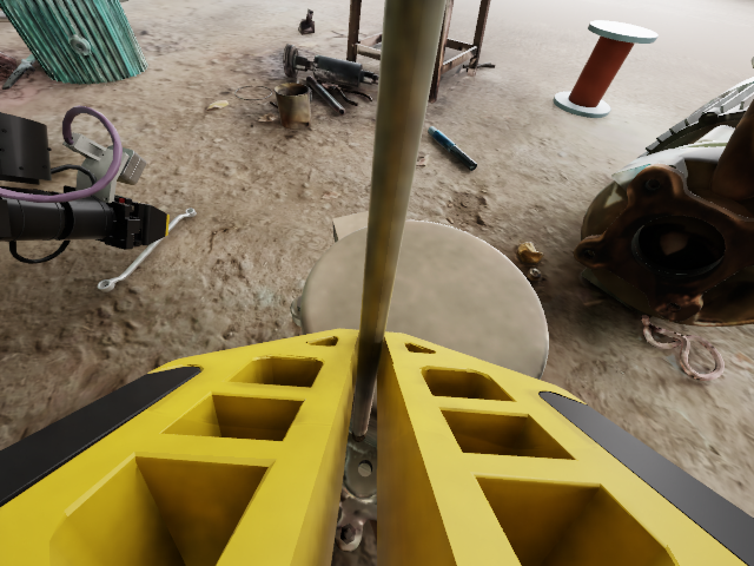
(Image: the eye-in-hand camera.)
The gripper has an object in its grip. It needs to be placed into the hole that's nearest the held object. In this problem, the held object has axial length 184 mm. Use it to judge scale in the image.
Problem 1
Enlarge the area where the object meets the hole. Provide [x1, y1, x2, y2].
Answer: [290, 400, 410, 520]
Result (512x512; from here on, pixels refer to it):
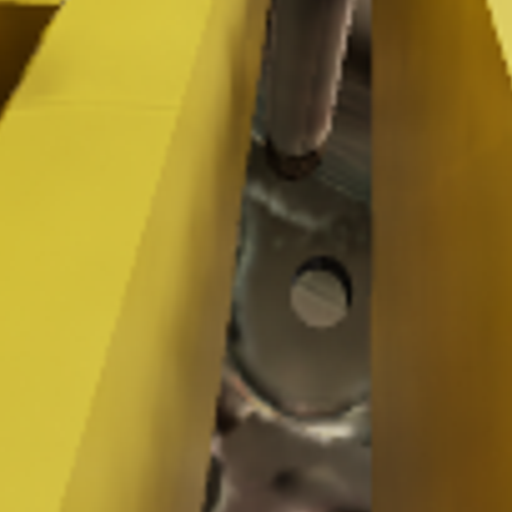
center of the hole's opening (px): (321, 291)
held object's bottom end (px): (293, 150)
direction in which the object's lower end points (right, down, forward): [-0.09, 0.69, 0.72]
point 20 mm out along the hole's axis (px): (330, 260)

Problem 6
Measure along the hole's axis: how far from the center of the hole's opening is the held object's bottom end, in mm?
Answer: Can't tell exactly when looking along the axis: about 10 to 25 mm. A side view would settle it.
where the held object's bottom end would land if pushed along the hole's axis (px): (289, 197)
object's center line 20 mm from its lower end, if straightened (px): (299, 92)

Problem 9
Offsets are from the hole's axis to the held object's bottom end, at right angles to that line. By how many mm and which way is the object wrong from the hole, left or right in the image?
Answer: 3 mm left

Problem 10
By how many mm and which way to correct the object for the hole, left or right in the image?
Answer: 3 mm right

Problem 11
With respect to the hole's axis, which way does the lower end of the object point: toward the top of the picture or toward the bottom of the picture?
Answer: down

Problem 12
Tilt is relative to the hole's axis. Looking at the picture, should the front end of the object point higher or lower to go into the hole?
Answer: higher

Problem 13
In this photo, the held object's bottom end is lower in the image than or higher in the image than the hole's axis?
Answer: higher

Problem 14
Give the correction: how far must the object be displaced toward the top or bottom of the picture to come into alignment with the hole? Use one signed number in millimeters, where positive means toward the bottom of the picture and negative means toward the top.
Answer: +8 mm

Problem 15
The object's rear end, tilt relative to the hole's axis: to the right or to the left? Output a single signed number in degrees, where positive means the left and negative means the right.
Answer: -1.0
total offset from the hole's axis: 9 mm
